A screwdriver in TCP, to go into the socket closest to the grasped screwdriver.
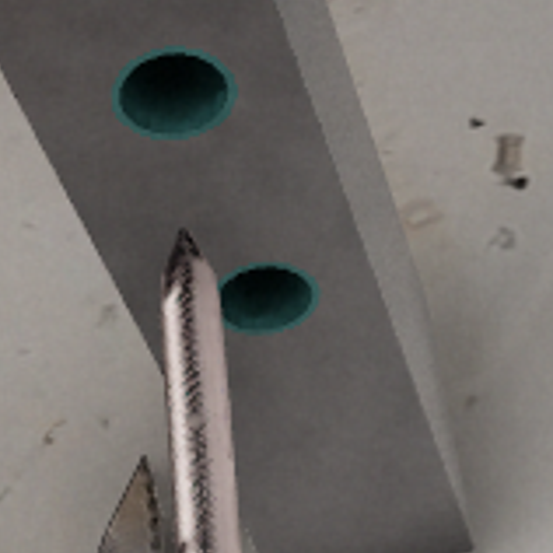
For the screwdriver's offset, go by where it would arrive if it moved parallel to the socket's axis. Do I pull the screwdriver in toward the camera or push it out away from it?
Pull it in toward the camera, 2 mm.
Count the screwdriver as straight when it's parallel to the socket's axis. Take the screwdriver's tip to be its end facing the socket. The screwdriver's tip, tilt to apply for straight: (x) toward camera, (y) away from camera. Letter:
y
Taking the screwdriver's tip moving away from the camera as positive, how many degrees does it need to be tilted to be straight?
13°
